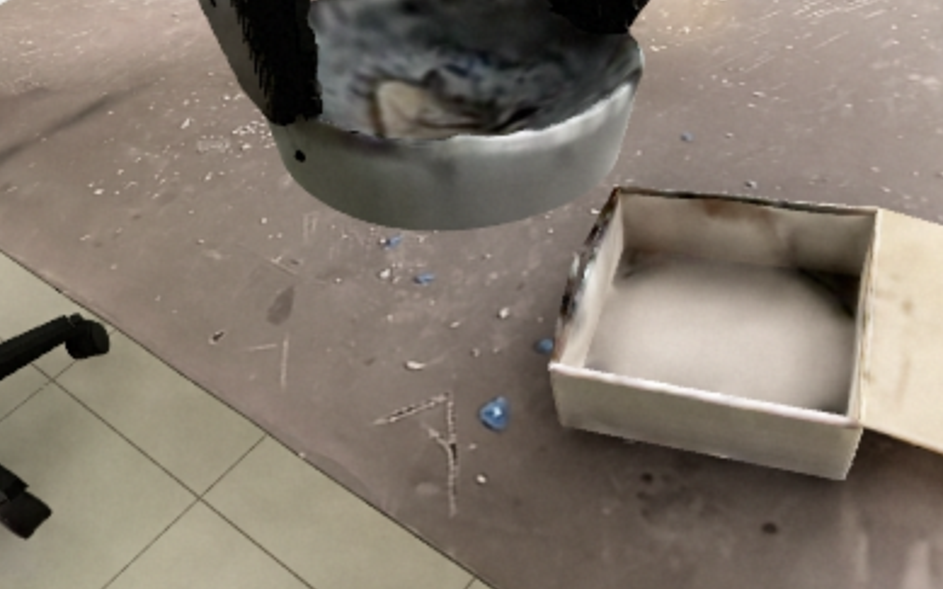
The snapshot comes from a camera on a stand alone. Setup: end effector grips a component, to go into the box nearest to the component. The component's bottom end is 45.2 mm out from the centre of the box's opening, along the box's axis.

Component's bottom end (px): (449, 138)
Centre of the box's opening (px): (722, 287)
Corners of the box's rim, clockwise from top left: (619, 188), (879, 211), (858, 419), (552, 367)
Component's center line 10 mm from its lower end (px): (446, 71)
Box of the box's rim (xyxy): [552, 188, 879, 419]
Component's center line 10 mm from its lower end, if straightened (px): (433, 76)
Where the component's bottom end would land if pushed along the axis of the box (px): (498, 340)
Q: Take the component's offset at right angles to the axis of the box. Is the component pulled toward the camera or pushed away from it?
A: pulled
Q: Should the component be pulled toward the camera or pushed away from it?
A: pushed
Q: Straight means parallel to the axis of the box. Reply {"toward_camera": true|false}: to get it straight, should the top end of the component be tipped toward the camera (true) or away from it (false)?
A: {"toward_camera": true}
